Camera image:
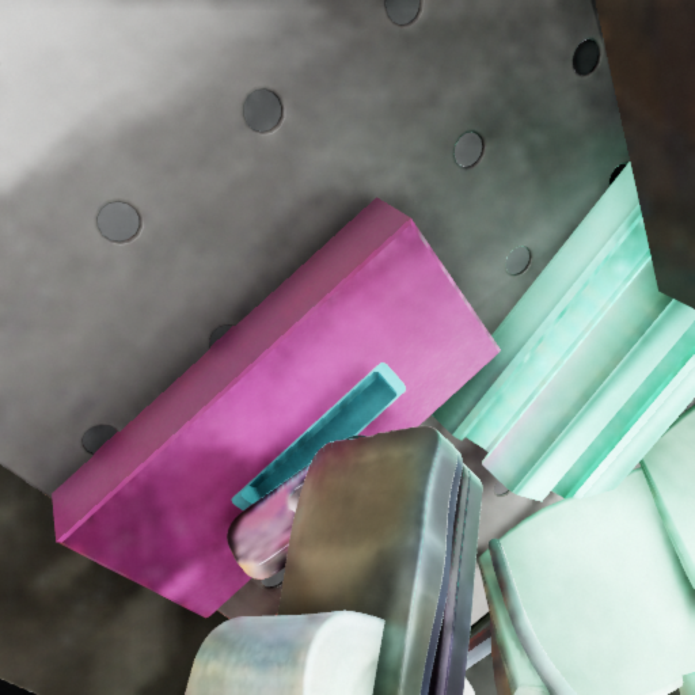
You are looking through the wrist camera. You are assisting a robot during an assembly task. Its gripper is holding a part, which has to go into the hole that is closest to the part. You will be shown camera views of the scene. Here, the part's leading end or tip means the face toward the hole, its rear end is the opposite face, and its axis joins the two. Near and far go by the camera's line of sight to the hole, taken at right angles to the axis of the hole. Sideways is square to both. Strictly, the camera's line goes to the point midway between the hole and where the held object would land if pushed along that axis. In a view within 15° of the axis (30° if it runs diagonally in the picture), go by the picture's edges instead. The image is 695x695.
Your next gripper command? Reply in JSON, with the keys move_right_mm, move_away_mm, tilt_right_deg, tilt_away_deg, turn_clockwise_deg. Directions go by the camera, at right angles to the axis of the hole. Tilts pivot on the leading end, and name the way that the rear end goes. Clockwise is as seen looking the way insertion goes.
{"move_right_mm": 6.6, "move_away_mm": -0.5, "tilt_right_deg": -3, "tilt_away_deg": 2, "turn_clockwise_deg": -12}
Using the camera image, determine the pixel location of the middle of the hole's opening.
[320, 443]
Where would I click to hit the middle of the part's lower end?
[296, 482]
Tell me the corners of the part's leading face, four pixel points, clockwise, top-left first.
[223, 522], [355, 428], [365, 445], [236, 538]
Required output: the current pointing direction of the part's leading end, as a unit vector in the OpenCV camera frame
[-0.44, -0.40, 0.81]
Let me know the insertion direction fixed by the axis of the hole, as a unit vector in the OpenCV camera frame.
[-0.41, -0.45, 0.79]
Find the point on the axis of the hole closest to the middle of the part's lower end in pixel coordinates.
[330, 458]
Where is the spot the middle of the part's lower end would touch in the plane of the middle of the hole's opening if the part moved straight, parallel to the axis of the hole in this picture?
[287, 466]
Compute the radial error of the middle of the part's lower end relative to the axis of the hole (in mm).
6.7 mm
